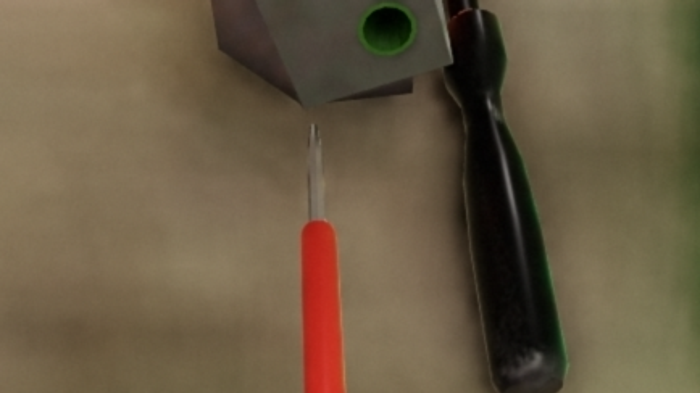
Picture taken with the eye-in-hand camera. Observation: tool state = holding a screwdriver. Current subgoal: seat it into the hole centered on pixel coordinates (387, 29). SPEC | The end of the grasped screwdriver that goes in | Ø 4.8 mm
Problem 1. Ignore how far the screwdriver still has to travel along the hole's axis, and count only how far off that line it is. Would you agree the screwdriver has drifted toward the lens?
No

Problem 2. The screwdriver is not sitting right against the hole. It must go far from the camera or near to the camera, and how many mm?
Near to the camera, by 2.7 mm.

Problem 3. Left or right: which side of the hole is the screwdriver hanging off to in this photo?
left

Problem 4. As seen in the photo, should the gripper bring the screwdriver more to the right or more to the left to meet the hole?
It should bring it more to the right.

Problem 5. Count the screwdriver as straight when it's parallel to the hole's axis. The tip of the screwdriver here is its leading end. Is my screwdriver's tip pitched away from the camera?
Yes.

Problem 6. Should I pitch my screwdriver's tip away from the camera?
No.

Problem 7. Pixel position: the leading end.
(313,126)

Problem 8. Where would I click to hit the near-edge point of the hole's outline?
(385,6)

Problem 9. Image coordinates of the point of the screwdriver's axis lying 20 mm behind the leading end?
(317,222)

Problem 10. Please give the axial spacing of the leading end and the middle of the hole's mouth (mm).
16.8

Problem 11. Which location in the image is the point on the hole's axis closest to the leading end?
(396,102)

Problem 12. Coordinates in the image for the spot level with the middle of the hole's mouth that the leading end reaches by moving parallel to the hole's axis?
(309,53)

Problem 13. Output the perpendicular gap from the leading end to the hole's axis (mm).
12.2
